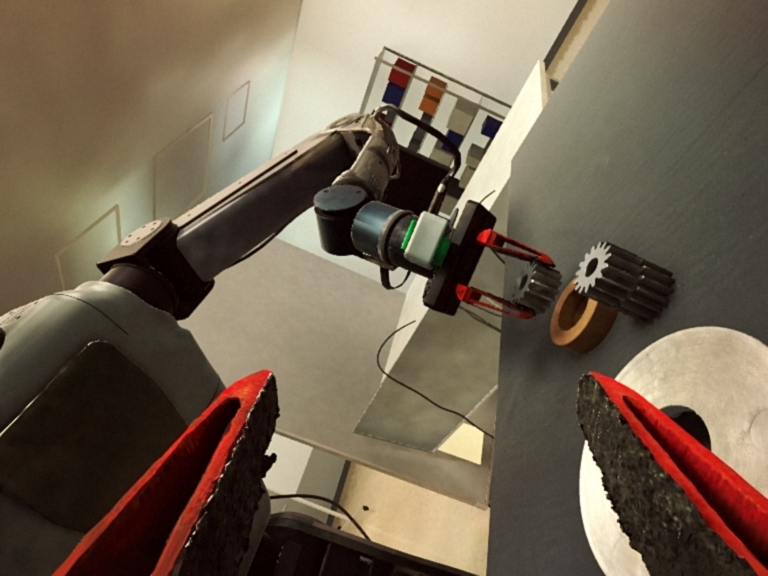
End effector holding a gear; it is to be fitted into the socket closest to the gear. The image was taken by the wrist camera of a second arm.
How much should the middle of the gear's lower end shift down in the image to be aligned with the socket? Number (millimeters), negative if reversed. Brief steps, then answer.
Leading end at (548, 293), socket at (573, 307)
Gap along the axis ≈ 24.4 mm
Pushed straight in, it lands at (573, 303)
Its miss has a component of 3.8 px up in the image
Scale that way ≈ 1.13 px/mm
Offset = 3.8 / 1.13 = 3.4 mm
=> 3.4

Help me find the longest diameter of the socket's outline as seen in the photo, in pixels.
51 px

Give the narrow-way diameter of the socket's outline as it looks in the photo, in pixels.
23 px

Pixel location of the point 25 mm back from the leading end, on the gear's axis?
(523, 282)

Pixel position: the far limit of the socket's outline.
(563, 303)

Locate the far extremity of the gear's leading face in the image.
(541, 289)

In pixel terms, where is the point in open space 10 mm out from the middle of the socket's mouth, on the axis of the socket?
(563, 303)

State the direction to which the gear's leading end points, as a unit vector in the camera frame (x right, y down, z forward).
[0.92, 0.38, 0.05]

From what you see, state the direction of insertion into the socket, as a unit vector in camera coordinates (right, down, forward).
[0.92, 0.40, 0.07]
